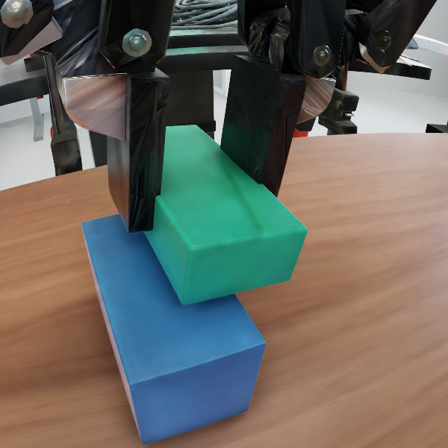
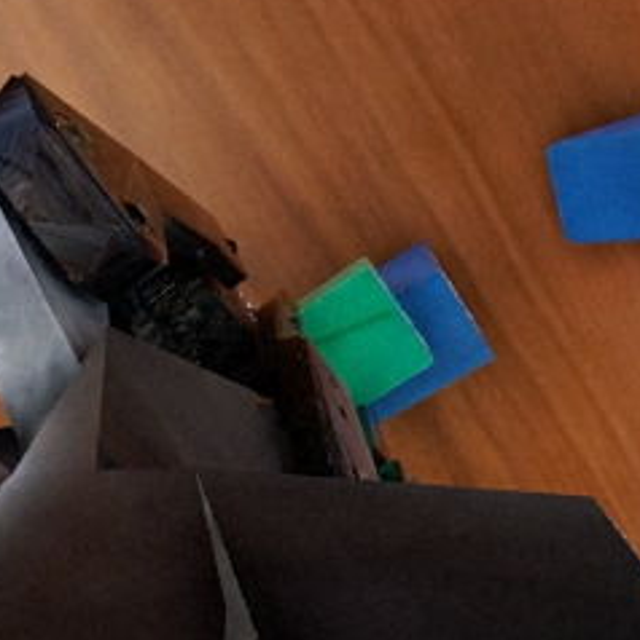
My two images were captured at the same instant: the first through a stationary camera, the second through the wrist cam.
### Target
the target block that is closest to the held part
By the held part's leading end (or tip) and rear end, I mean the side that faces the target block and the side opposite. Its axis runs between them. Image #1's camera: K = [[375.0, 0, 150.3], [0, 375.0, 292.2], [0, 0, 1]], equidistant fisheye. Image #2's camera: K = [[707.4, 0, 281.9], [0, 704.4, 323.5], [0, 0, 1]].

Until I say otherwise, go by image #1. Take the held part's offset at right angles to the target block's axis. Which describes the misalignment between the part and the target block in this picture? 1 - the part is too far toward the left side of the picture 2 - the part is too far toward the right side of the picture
2

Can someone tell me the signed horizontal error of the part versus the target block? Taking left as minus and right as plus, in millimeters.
+8.9 mm

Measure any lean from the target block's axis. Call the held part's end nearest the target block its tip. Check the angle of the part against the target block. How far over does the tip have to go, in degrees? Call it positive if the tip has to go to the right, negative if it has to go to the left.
+6°

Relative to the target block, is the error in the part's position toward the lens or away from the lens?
Away from the lens

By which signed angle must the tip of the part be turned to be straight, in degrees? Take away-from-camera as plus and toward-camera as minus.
-2°

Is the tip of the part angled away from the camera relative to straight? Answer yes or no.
yes

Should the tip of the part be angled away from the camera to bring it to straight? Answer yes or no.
no
